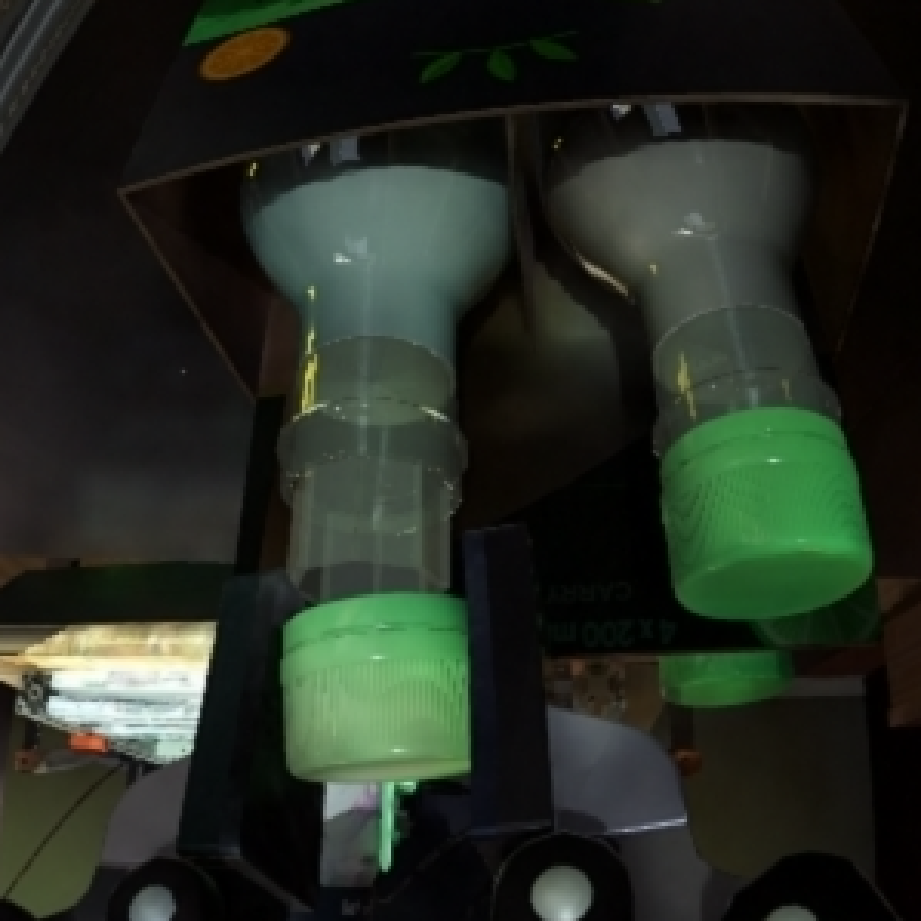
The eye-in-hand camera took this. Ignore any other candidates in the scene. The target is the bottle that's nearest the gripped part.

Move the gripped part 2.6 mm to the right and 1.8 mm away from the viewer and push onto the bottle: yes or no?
No. That move goes the wrong way. Swing the gripped part's tail end 6° to the left, pivoting on its leading end. Shift the gripped part 2.6 mm to the left and 1.8 mm away from the viewer. Then slide it straight on.
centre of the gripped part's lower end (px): (386, 626)
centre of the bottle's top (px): (366, 588)
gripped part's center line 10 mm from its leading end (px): (391, 707)
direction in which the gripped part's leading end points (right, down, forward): [-0.05, -0.93, 0.37]
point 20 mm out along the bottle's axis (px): (359, 745)
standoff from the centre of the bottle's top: 5.6 mm
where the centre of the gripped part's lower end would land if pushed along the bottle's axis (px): (388, 583)
